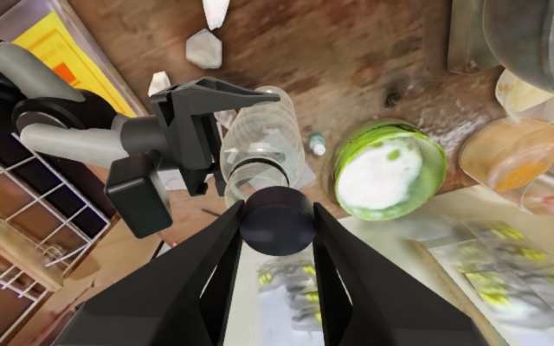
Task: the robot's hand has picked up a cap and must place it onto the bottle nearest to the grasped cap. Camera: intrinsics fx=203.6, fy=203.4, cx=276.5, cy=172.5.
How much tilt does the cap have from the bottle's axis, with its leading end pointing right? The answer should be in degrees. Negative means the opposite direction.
0.5

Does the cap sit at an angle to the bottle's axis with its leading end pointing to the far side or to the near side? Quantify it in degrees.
0.4° to the near side

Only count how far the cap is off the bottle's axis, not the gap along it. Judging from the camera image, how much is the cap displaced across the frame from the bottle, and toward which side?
12.7 mm toward the right

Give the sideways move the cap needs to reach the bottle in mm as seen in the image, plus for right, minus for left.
-12.7 mm

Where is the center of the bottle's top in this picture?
(256, 201)

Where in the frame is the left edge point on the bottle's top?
(224, 199)

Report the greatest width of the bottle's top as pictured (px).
64

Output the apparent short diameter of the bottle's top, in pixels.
49

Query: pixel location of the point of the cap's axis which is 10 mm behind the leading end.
(278, 227)

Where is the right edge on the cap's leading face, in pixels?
(313, 216)

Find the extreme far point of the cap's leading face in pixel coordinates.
(275, 237)

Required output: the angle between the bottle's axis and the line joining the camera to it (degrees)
41.2

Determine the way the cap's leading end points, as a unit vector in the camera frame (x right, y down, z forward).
[0.02, -0.54, 0.84]

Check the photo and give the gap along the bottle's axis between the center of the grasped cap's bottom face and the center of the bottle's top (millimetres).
6.2

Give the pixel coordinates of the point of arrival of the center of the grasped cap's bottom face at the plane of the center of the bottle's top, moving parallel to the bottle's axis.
(278, 206)

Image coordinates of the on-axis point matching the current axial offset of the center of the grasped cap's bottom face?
(255, 209)

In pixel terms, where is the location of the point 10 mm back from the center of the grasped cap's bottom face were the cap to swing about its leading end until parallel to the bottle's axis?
(278, 227)
